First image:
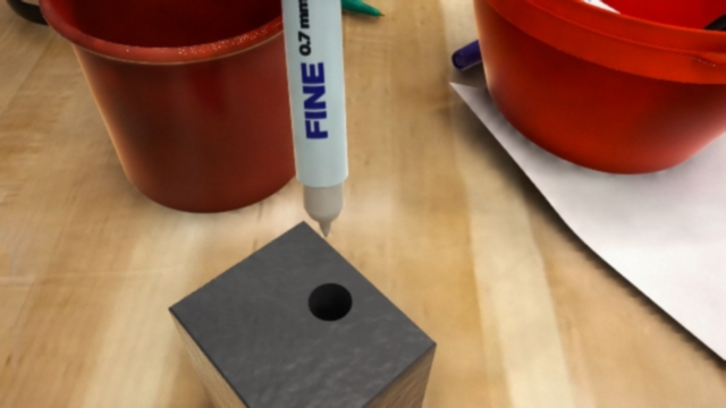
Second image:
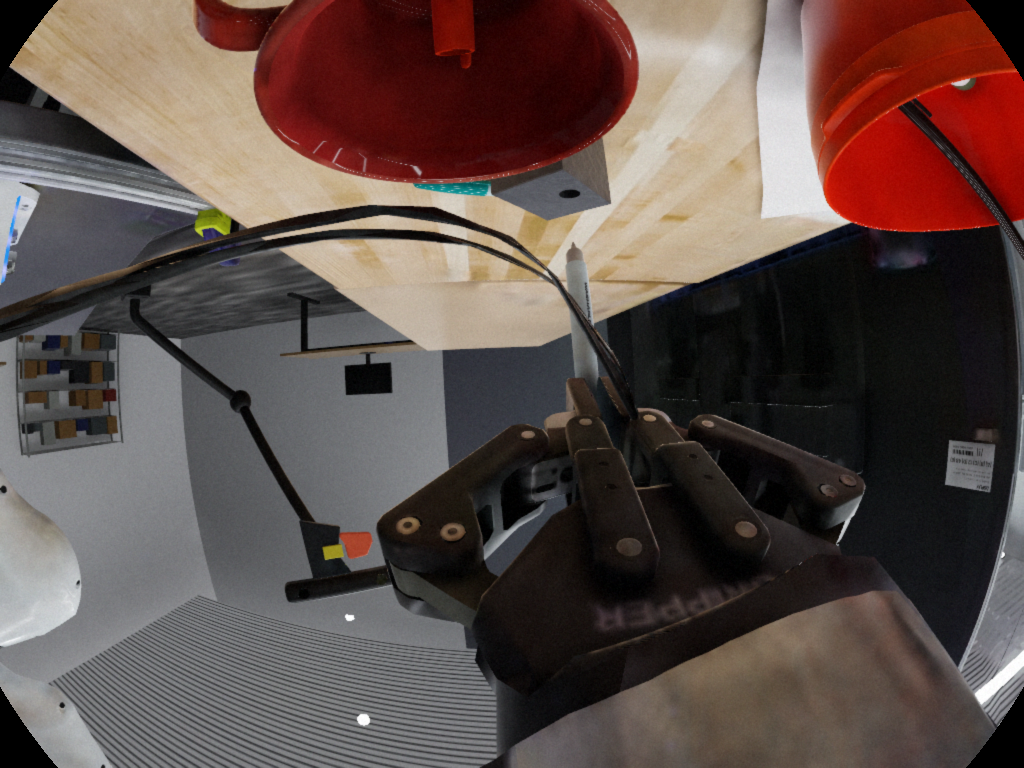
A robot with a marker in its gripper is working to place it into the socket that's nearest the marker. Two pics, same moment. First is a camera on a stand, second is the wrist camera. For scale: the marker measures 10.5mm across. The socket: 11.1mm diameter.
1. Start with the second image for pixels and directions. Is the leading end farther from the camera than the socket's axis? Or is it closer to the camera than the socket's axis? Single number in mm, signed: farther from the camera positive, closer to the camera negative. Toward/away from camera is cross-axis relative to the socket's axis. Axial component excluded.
0.2

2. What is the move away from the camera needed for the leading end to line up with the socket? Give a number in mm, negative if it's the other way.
-0.2

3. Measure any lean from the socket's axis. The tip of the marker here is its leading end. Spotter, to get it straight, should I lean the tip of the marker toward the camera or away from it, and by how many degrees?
Toward the camera, 19°

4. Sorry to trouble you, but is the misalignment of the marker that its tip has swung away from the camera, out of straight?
Yes

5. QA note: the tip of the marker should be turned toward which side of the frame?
Right

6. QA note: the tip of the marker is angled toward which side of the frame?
Left
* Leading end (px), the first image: (326, 236)
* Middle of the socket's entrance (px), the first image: (330, 301)
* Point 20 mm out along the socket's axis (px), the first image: (328, 254)
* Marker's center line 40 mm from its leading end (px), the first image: (314, 52)
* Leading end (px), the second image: (573, 242)
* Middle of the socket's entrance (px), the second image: (569, 194)
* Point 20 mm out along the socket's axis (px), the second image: (572, 229)
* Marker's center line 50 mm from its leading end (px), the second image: (582, 331)
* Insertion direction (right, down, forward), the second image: [-0.04, -1.00, -0.02]
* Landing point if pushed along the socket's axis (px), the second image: (568, 194)
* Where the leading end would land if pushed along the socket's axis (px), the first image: (328, 302)
